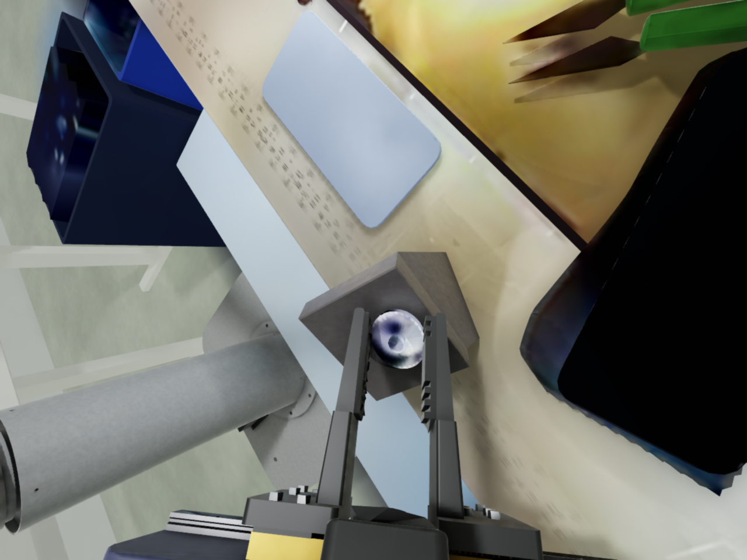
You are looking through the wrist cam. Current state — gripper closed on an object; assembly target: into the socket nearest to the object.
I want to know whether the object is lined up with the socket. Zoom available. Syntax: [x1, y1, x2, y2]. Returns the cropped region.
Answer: [300, 240, 470, 410]
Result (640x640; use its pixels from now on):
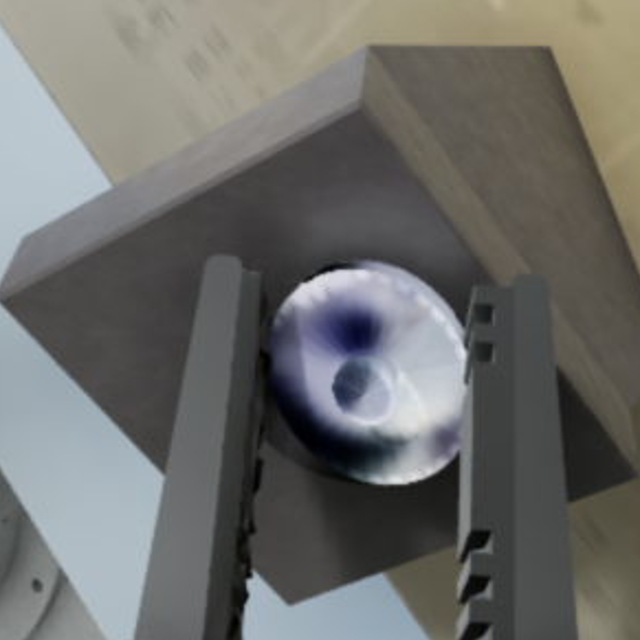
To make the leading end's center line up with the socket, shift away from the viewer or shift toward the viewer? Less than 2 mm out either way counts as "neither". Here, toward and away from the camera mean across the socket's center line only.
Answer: away
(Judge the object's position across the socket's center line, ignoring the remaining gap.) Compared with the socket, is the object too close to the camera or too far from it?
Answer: Too close
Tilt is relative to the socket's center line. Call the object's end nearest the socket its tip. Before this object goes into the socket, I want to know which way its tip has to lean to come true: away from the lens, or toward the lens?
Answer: Toward the lens
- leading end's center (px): (376, 361)
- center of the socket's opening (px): (343, 400)
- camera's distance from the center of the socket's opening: 16.1 cm
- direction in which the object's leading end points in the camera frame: [0.10, -0.12, 0.99]
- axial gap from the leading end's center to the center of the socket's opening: 4.8 mm
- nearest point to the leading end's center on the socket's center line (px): (340, 427)
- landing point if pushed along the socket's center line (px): (378, 333)
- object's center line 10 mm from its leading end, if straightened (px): (371, 422)
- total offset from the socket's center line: 11.4 mm
